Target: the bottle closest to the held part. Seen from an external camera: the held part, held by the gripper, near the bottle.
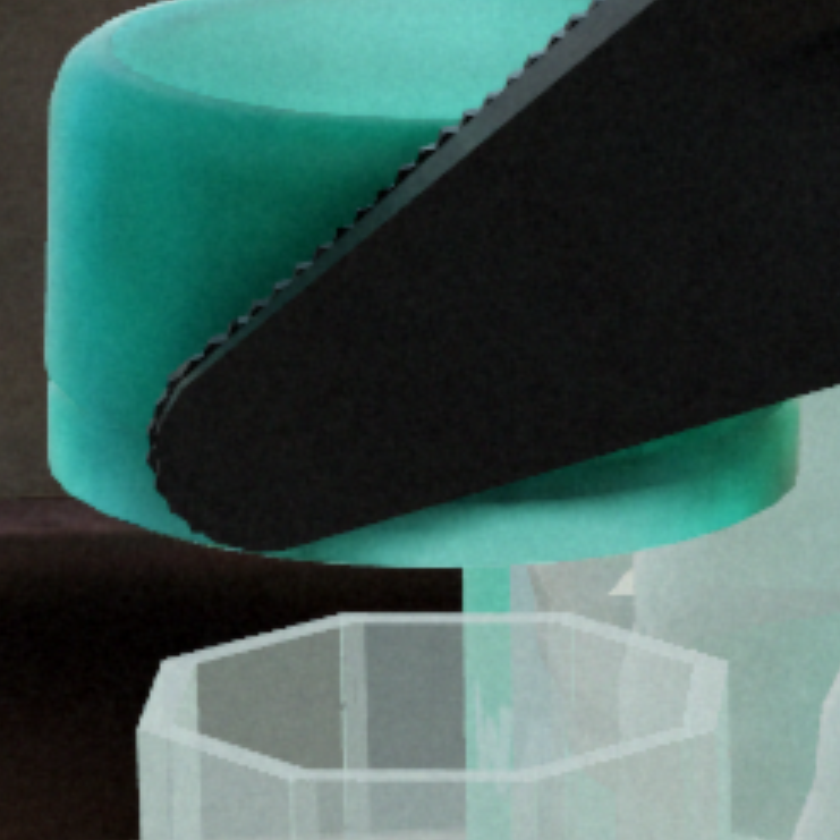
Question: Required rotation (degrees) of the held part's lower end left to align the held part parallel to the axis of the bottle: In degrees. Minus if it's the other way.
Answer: -2.1
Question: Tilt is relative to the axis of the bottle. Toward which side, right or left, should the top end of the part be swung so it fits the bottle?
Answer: left
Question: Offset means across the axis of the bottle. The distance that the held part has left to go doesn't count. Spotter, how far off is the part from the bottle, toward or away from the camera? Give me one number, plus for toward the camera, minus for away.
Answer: -0.9 mm
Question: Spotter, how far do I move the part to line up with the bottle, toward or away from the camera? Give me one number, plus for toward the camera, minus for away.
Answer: +0.9 mm
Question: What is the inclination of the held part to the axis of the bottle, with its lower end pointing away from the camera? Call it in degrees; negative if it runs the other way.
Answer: -0.1
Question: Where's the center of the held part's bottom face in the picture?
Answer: (424, 470)
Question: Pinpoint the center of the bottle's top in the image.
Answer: (436, 693)
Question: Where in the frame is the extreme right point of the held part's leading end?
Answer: (799, 474)
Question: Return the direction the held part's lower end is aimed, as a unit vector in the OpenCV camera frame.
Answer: [-0.02, 0.94, 0.34]
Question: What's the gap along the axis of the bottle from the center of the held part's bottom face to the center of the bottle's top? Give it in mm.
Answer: 9.3 mm
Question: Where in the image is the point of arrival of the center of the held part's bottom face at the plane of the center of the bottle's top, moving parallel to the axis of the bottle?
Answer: (429, 687)
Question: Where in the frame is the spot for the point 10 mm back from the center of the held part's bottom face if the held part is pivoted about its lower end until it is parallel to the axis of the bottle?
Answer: (418, 232)
